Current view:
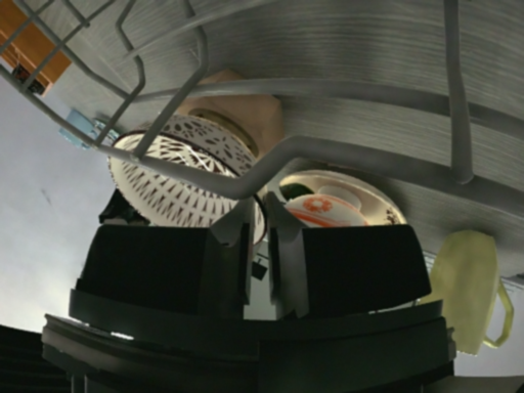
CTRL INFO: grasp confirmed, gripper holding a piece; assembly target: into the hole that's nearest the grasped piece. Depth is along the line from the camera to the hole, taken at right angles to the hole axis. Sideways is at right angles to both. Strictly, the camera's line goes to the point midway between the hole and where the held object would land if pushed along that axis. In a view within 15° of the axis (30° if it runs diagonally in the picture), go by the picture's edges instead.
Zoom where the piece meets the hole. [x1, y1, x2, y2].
[140, 90, 310, 260]
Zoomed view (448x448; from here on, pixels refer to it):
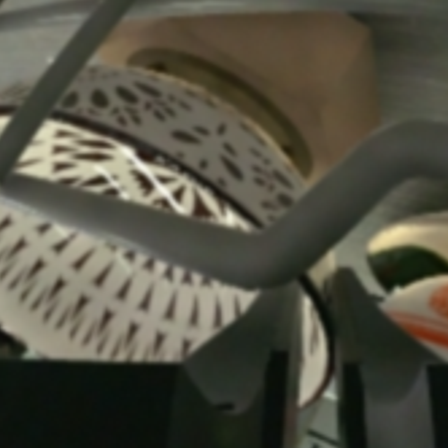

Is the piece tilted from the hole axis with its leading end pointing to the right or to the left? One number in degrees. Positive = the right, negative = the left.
-0.5

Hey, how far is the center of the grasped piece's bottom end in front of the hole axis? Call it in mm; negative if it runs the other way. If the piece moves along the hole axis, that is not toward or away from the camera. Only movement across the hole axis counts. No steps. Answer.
+0.4

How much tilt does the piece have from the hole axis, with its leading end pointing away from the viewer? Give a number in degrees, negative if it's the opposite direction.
+23.3

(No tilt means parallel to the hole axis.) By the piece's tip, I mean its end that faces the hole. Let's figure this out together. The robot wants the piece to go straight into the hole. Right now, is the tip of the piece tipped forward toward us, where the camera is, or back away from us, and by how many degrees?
Back away from us, 23.3 degrees.

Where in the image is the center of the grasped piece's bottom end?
(197, 146)

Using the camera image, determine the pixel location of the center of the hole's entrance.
(215, 122)

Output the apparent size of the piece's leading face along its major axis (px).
158 px

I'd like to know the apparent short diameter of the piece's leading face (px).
110 px

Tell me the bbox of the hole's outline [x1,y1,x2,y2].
[140, 62, 294, 175]

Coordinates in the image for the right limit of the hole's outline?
(288, 170)

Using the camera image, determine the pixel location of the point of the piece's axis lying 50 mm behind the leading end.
(121, 271)

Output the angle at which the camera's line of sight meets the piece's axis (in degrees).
46.6°

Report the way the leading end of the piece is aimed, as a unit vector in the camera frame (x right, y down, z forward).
[0.26, -0.76, 0.60]

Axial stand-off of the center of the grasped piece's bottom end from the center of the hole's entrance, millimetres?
10.0 mm

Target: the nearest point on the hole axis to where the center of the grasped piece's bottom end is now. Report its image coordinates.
(198, 148)

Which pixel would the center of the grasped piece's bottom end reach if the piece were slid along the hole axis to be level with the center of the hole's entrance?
(214, 121)
